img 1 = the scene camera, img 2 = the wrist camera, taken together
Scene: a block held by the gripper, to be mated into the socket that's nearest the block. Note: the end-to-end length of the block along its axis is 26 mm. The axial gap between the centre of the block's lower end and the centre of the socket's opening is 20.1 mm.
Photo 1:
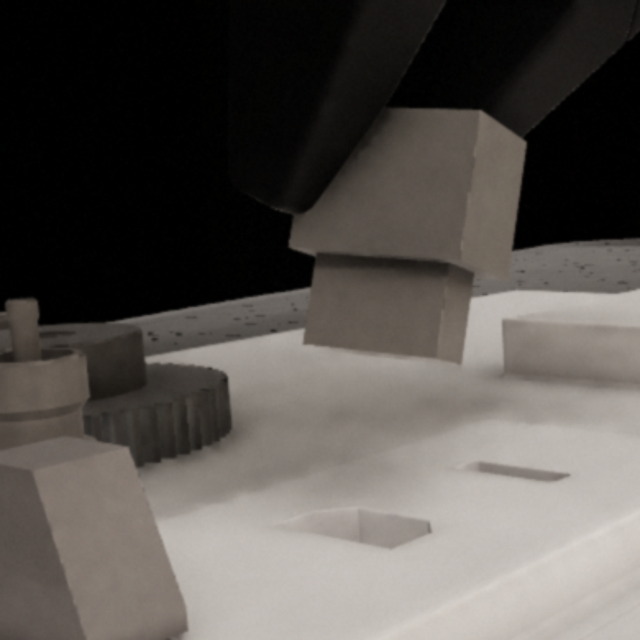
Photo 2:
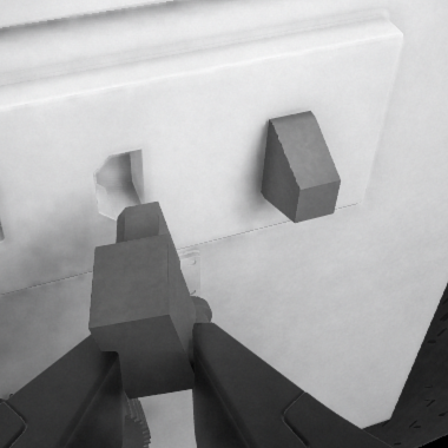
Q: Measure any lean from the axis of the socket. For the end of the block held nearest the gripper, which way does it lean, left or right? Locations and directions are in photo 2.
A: left
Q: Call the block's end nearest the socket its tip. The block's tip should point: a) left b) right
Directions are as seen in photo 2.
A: a
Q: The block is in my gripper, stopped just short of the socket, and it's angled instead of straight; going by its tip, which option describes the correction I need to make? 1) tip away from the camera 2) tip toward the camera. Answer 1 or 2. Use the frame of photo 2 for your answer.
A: 2
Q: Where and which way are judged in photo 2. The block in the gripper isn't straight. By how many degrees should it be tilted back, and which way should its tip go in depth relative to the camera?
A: 4°, tip toward the camera
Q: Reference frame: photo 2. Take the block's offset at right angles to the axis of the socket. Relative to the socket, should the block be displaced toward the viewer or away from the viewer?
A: Away from the viewer
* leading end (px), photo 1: [386, 355]
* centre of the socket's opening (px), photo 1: [358, 524]
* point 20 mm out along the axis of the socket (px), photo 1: [347, 353]
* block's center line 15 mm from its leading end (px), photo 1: [405, 221]
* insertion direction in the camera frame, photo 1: [0.04, 0.99, 0.16]
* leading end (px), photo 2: [148, 236]
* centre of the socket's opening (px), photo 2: [121, 188]
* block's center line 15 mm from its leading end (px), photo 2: [148, 302]
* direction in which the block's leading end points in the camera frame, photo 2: [-0.06, -0.69, 0.72]
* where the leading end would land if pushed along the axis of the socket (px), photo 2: [120, 166]
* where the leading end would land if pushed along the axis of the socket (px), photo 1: [397, 532]
